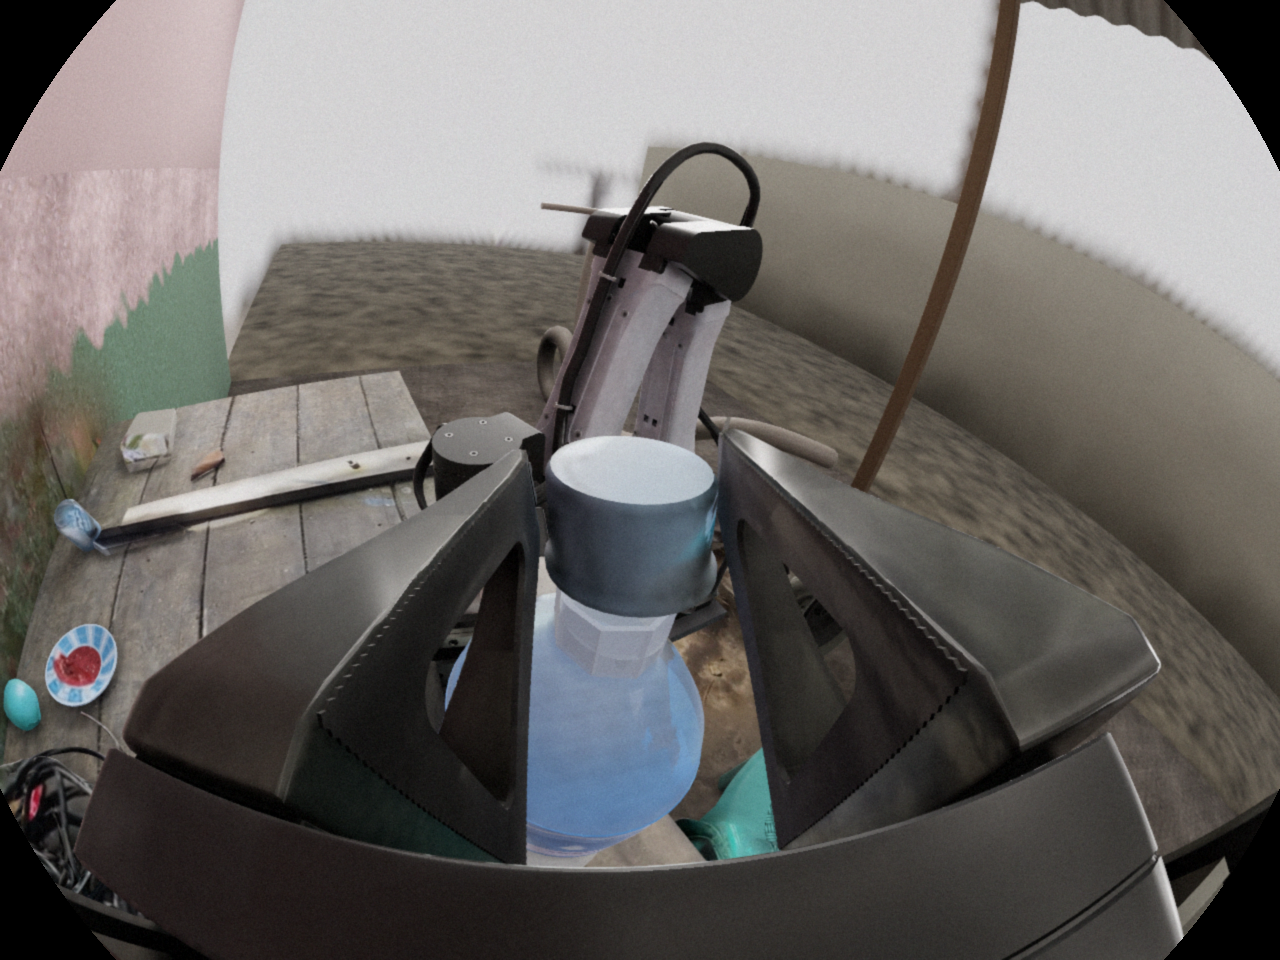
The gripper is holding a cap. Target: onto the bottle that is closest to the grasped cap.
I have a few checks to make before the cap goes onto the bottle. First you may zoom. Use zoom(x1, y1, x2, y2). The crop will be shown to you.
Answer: zoom(470, 420, 770, 720)
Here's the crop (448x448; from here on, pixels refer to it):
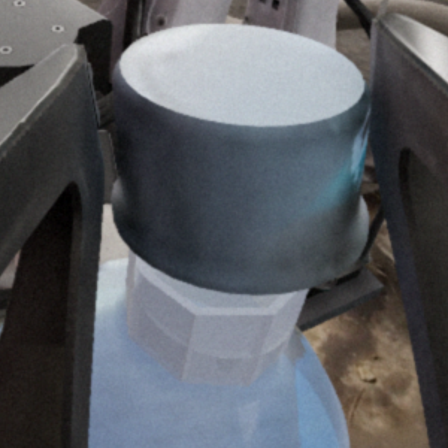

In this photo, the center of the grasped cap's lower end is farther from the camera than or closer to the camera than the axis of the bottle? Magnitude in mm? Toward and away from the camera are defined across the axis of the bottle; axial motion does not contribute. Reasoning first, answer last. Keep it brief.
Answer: Bottom at [239, 211], bottle at [225, 245]
Gap along the axis ≈ 12.7 mm
Pushed straight on, it lands at [223, 274]
Its miss has a component of 29.0 px closer to the camera
Scale that way ≈ 4.83 px/mm
Offset = 29.0 / 4.83 = 6.0 mm
So: closer, 6.0 mm

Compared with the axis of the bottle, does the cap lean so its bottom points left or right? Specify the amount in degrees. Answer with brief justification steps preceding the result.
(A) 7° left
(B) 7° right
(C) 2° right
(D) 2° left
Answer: Bottom at [239, 211]
20 mm back along its center line: [252, 74]
If it were straight, that would be at [271, 86]
The difference has a component of 22.3 px left
At about 8.49 px/mm, that's 22.3 / 8.49 = 2.6 mm
Its rear end leans asin(2.6 / 20) = 7° that way, so its bottom points right
So: B

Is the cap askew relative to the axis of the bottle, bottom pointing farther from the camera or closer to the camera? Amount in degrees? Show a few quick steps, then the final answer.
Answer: If it were straight, the cap would be seen about 48° from end-on
It's seen about 54° from end-on
Its rear end leans 54 - 48 = 6° farther from the camera, so its bottom points closer to the camera
So: closer, 6°
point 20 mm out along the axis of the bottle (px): [251, 141]
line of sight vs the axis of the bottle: 45°
